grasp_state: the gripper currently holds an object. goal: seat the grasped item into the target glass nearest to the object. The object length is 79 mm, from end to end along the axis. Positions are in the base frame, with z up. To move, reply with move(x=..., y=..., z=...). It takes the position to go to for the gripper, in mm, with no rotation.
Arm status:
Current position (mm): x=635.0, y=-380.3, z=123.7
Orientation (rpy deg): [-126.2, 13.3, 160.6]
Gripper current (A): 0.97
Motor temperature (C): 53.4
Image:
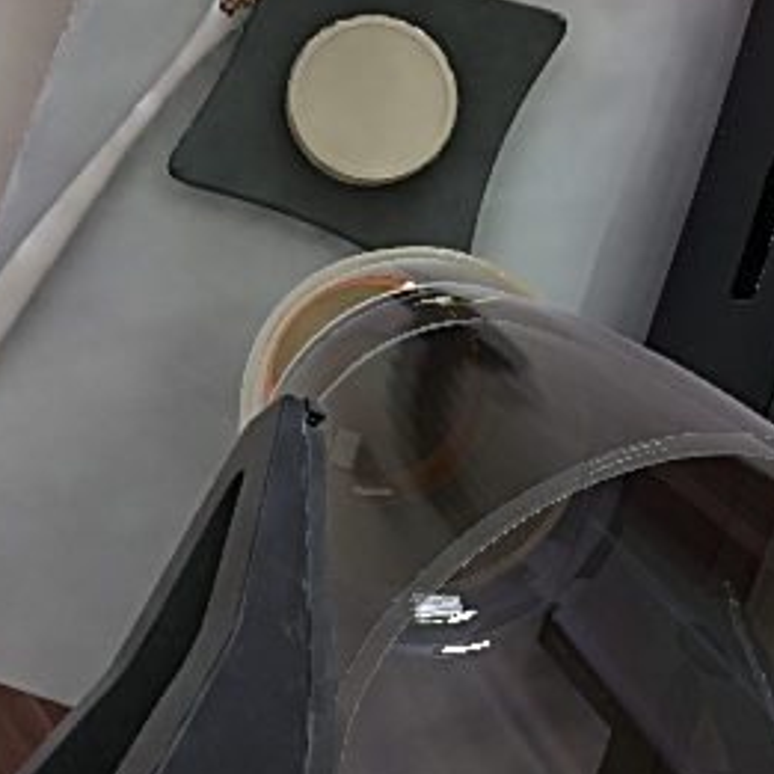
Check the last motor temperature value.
53.4 C

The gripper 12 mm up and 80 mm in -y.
move(x=635.0, y=-460.3, z=135.7)
